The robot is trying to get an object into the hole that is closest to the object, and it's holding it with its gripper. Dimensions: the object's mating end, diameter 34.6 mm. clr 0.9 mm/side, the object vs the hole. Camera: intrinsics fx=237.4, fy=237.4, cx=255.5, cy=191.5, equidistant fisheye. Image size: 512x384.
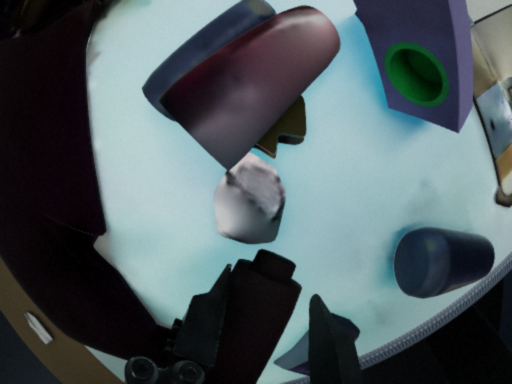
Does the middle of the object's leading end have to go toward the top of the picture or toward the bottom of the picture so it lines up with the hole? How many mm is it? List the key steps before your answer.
Leading end at [278, 256], hole at [415, 76]
Gap along the axis ≈ 127.3 mm
Pushed straight in, it lands at [425, 91]
Its miss has a component of 17.9 px toward the bottom of the picture
Scale that way ≈ 1.68 px/mm
Offset = 17.9 / 1.68 = 10.7 mm
So: Up, 10.7 mm

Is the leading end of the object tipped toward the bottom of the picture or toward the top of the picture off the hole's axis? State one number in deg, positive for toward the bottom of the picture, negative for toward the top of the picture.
-23

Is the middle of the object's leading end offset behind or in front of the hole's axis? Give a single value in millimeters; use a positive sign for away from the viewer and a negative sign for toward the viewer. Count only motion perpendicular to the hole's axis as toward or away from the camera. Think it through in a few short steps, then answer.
Leading end at [278, 256], hole at [415, 76]
Gap along the axis ≈ 127.3 mm
Pushed straight in, it lands at [425, 91]
Its miss has a component of 4.9 px away from the viewer
Scale that way ≈ 1.13 px/mm
Offset = 4.9 / 1.13 = 4.3 mm
So: 4.3

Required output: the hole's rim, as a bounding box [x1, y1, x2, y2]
[389, 48, 442, 101]

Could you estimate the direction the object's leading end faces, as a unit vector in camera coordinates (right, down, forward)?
[0.40, -0.91, 0.10]

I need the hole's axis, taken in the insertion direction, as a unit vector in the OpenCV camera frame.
[0.72, -0.70, 0.02]

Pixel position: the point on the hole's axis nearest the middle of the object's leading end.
[260, 239]
